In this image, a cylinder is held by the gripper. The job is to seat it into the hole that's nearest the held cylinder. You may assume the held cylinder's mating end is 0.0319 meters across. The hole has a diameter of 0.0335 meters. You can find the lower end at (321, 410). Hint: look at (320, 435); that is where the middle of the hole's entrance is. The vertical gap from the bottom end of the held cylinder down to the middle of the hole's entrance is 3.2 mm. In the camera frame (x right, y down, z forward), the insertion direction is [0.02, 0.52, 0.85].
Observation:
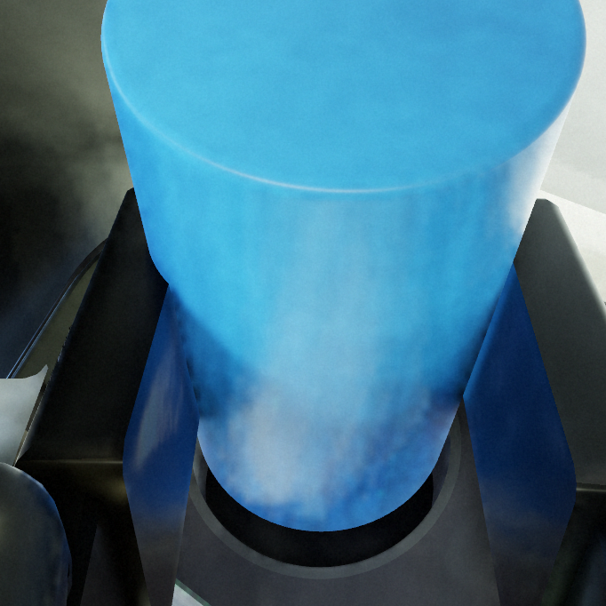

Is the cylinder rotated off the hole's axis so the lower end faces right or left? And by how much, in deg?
1 degree left
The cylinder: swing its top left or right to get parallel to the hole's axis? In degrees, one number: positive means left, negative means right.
1
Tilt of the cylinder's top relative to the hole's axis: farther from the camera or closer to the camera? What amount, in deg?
1 degree farther
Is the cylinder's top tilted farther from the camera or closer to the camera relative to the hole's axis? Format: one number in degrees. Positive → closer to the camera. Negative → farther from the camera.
-1
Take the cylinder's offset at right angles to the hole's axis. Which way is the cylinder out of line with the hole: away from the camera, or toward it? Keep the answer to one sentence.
It is out of line away from the camera.
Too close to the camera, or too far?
Too far.
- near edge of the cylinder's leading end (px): (317, 535)
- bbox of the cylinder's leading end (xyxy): [197, 306, 445, 533]
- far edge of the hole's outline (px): (324, 323)
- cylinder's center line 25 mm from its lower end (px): (326, 305)
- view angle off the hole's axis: 23 degrees
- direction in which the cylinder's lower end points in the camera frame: [0.01, 0.53, 0.85]
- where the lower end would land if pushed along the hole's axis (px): (320, 421)
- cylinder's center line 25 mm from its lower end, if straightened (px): (324, 307)
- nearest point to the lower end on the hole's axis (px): (321, 425)
